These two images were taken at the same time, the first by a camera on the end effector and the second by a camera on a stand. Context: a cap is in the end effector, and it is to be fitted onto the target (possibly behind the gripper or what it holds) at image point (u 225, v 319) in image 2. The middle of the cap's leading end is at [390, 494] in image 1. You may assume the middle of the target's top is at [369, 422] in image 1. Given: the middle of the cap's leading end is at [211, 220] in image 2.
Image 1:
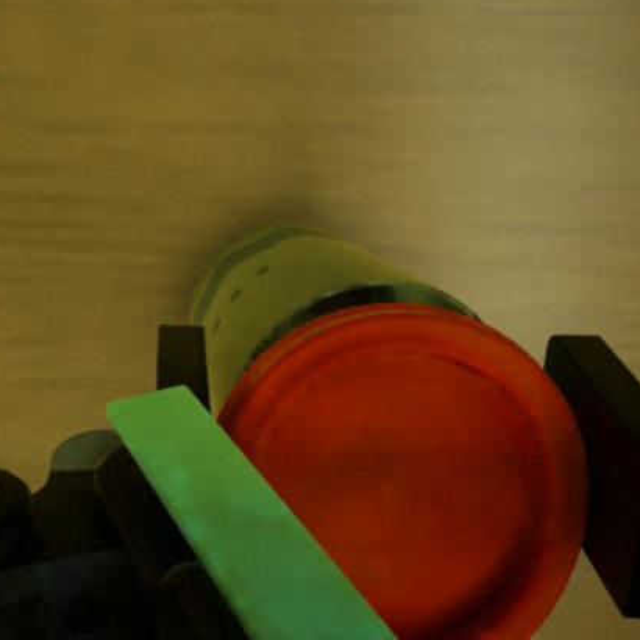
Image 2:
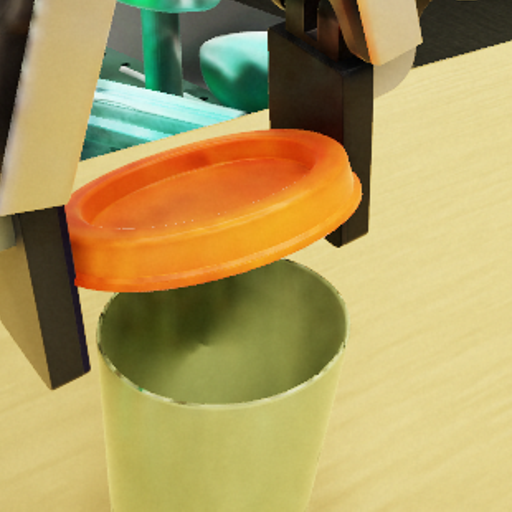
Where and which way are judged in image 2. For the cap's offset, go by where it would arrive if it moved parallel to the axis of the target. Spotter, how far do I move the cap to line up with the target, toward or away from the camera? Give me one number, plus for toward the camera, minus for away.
-2.7 mm
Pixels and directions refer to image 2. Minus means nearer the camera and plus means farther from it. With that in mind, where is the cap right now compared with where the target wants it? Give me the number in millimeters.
-2.7 mm
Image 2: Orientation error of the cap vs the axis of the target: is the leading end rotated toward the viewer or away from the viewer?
Toward
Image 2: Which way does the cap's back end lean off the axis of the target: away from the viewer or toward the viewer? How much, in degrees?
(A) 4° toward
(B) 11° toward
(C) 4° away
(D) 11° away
D
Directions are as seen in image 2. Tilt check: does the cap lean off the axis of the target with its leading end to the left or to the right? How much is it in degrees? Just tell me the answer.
12° right
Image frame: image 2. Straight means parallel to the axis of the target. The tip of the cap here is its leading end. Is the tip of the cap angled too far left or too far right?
Too far right
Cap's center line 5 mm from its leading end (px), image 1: [399, 501]
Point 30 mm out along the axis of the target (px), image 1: [433, 514]
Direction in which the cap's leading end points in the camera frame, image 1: [0.00, 0.01, 1.00]
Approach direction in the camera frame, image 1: [-0.07, -0.26, 0.96]
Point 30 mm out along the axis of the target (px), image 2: [221, 166]
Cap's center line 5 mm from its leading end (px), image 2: [204, 192]
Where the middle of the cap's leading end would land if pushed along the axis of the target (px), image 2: [214, 328]
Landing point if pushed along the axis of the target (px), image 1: [349, 430]
